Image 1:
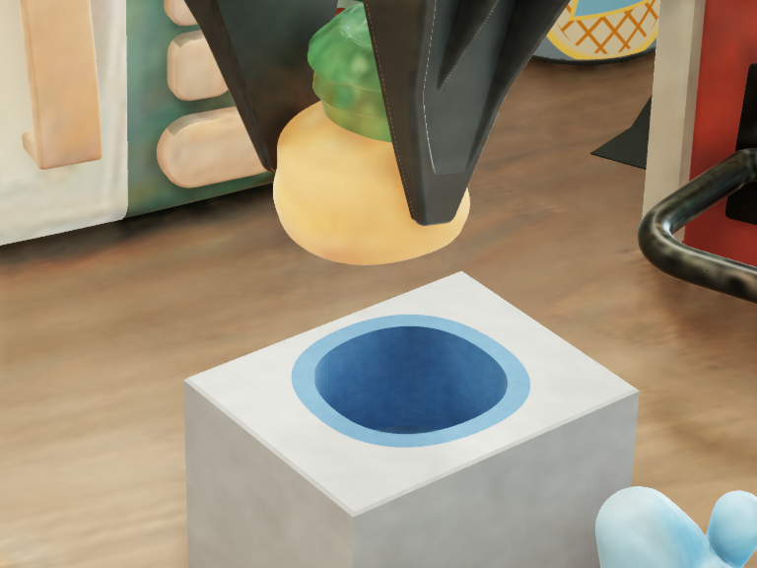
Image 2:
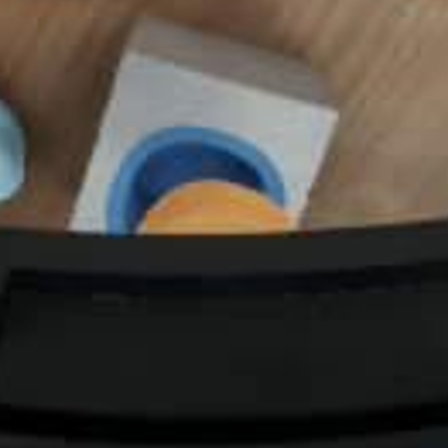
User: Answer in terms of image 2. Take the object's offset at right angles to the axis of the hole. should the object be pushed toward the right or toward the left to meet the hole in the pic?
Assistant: toward the left
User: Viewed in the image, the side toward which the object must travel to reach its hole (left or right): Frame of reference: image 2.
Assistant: Left
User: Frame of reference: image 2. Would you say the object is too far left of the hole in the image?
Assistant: No
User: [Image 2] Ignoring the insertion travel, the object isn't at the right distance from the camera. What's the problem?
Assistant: It's too close to the camera.
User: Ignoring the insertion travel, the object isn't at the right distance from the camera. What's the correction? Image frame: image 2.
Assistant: Move it farther from the camera.
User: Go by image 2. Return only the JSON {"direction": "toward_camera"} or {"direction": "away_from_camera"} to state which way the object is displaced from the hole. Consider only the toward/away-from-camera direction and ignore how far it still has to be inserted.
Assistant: {"direction": "toward_camera"}
